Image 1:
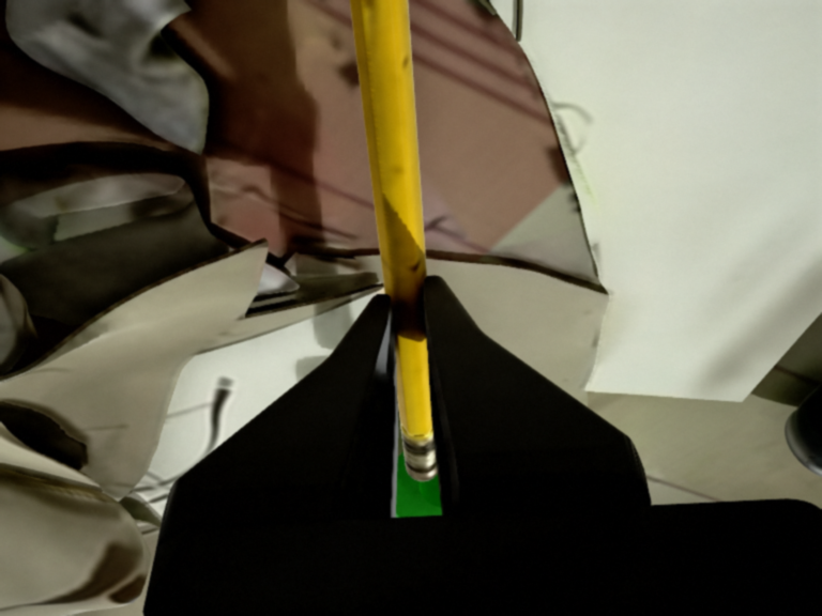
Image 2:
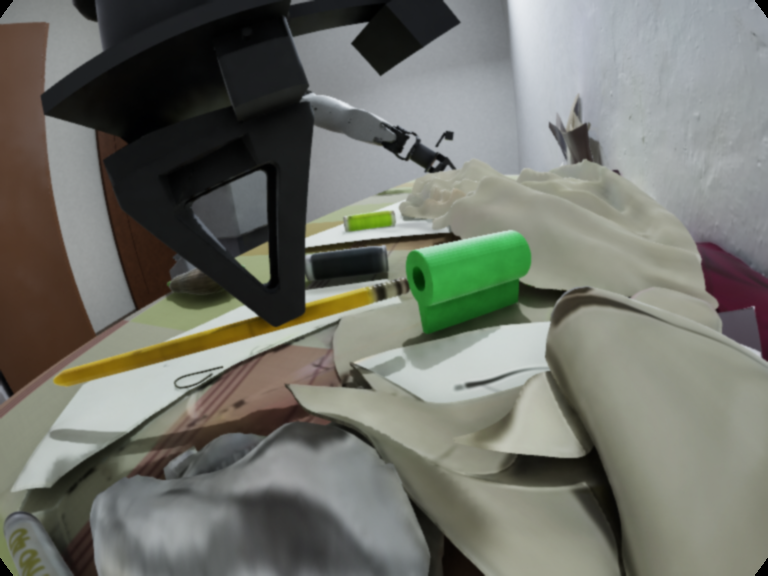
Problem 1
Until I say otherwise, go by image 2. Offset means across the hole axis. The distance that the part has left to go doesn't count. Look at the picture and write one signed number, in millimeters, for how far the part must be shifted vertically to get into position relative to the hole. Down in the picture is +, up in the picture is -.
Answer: -1 mm
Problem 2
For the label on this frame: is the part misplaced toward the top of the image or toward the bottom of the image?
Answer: Bottom
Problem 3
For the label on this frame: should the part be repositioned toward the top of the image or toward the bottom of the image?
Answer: Top
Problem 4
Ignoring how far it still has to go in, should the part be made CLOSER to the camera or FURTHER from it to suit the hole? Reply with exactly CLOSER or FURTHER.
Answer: FURTHER
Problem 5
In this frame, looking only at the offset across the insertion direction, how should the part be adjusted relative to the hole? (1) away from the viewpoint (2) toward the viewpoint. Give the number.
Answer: 1
